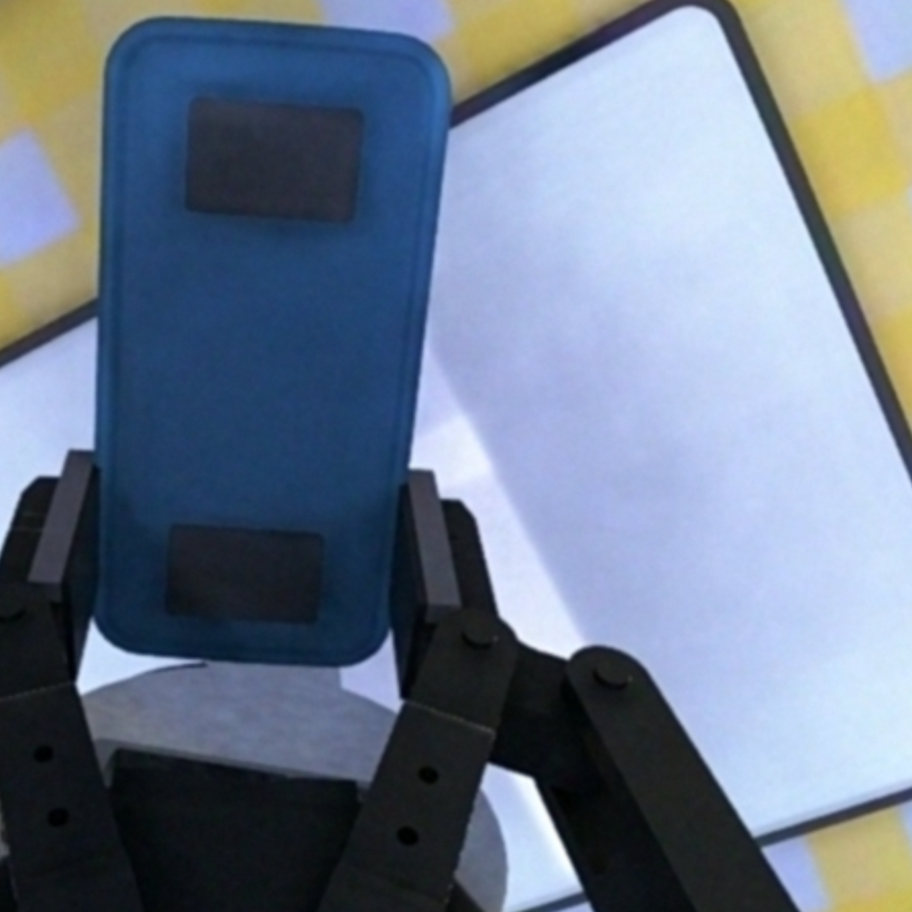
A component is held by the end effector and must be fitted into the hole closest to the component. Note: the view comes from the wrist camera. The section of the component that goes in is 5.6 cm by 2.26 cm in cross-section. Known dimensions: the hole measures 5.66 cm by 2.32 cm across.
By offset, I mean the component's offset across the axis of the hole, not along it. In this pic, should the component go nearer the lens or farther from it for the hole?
Nearer
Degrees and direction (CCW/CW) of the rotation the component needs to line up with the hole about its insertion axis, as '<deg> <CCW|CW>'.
8 CW
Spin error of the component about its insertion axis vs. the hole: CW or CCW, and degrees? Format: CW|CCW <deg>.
CCW 8
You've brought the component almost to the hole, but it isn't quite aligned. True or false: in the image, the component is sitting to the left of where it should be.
True
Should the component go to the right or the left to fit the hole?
It should go to the right.
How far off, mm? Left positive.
3.9 mm
